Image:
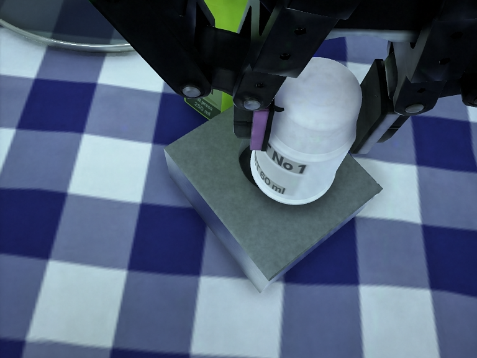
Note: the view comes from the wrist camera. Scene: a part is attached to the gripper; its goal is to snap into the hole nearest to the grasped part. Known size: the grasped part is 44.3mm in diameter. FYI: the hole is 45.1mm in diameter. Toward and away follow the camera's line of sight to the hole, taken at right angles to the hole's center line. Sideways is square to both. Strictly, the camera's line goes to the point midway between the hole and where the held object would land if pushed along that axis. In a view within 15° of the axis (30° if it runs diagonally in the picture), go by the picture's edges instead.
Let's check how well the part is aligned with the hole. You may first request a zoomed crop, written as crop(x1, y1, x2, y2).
crop(187, 10, 477, 300)
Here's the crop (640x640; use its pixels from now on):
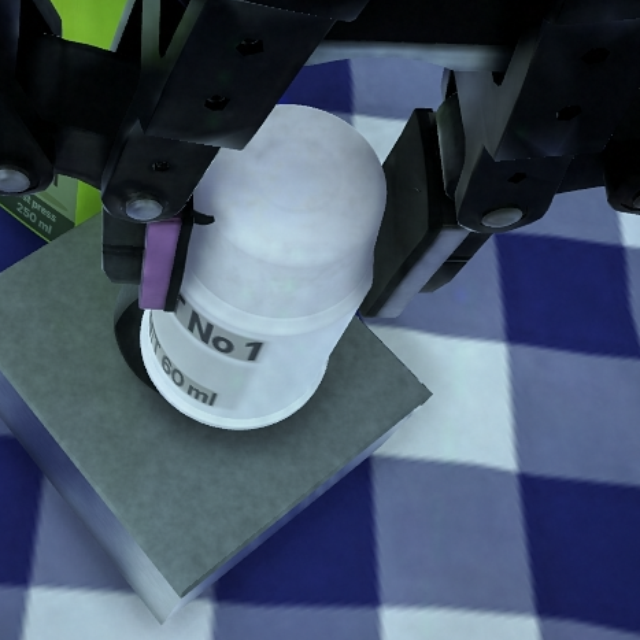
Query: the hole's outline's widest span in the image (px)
184
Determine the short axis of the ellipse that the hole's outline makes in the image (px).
160
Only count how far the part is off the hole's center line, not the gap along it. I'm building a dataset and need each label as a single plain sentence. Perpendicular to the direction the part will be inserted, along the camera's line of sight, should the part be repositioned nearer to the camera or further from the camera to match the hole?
It should be repositioned further from the camera.
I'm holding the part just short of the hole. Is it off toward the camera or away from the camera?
It's off toward the camera.
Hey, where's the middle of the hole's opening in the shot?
[205, 323]
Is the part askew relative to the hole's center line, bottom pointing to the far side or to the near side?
far side
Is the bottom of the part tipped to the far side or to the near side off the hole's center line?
far side
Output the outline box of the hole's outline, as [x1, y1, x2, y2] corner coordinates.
[113, 245, 296, 407]
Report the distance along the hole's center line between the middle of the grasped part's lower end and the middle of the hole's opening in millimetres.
6.0 mm
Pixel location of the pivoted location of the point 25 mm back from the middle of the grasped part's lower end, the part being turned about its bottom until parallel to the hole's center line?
[255, 287]
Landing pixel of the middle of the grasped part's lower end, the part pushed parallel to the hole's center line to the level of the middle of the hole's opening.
[229, 351]
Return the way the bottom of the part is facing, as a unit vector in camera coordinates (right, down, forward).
[-0.02, 0.35, 0.94]
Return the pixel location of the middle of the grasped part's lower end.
[233, 340]
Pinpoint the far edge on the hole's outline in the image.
[233, 250]
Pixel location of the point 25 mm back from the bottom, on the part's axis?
[251, 294]
